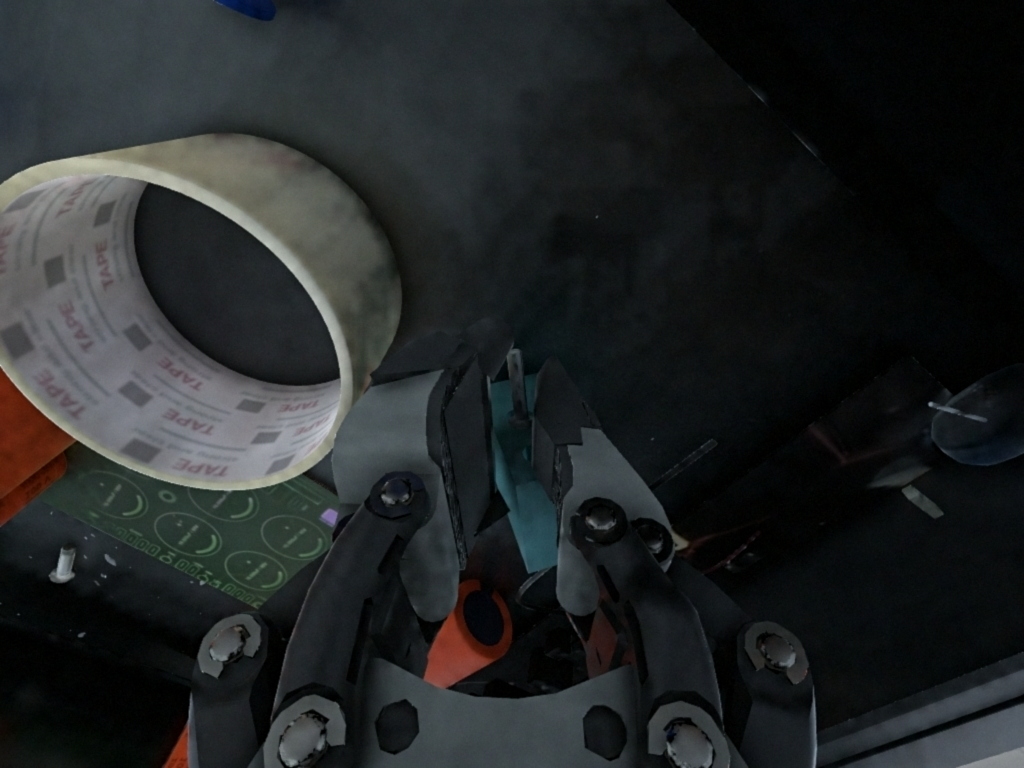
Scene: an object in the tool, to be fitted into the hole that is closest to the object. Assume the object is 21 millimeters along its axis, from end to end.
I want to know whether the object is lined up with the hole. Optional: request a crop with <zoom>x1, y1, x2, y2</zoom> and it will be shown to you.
<zoom>440, 320, 620, 500</zoom>
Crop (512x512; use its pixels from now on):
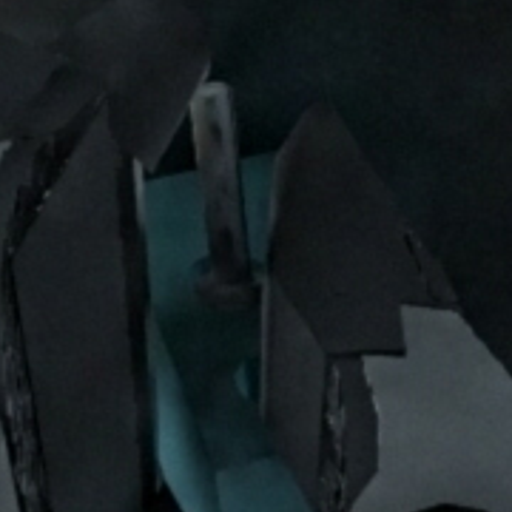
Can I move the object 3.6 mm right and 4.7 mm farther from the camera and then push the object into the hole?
No. That move goes the wrong way. Swing the object's back end 17 degrees closer to the camera, pivoting on its leading end. Shift the object 3.6 mm right and 4.7 mm closer to the camera. Then push it straight in.
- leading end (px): (234,298)
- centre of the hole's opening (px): (281,380)
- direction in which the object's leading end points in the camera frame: [0.11, 0.96, 0.24]
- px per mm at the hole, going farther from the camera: 6.7
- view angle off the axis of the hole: 50 degrees
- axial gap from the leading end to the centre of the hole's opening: 6.9 mm
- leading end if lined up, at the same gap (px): (275,323)
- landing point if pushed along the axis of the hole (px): (241,353)
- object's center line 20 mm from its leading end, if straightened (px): (211,119)
